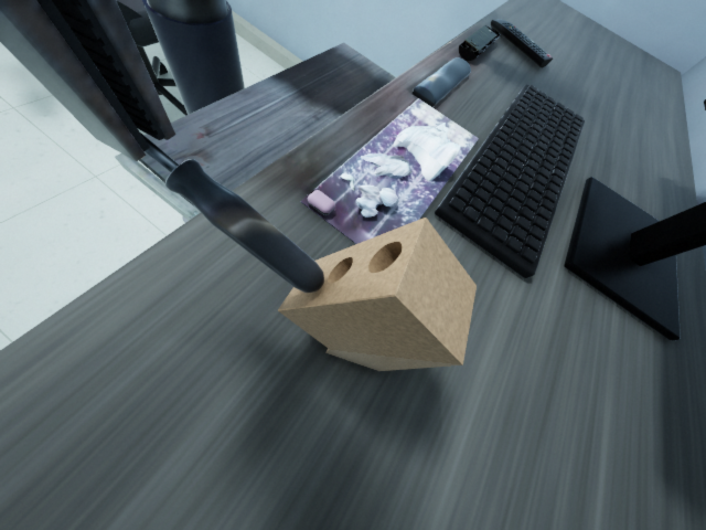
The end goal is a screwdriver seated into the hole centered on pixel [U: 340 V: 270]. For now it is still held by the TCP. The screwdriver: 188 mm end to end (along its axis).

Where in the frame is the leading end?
x=320, y=286
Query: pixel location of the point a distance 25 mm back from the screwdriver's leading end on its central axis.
x=287, y=260
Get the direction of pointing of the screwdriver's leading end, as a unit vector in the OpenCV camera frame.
[0.67, 0.62, 0.41]
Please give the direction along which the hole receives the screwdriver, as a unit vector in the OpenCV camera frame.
[0.65, 0.65, 0.39]
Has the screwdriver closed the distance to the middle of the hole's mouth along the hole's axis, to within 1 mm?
yes
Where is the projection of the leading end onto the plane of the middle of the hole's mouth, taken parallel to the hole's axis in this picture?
x=320, y=286
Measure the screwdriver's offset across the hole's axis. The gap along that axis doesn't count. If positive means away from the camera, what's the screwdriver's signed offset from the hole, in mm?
+4.9 mm
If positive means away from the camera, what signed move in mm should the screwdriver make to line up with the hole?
-4.9 mm
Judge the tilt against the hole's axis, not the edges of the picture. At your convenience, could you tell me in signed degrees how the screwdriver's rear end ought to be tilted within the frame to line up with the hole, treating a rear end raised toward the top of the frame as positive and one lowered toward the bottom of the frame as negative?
+2°
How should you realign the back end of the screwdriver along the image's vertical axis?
Tilt it up
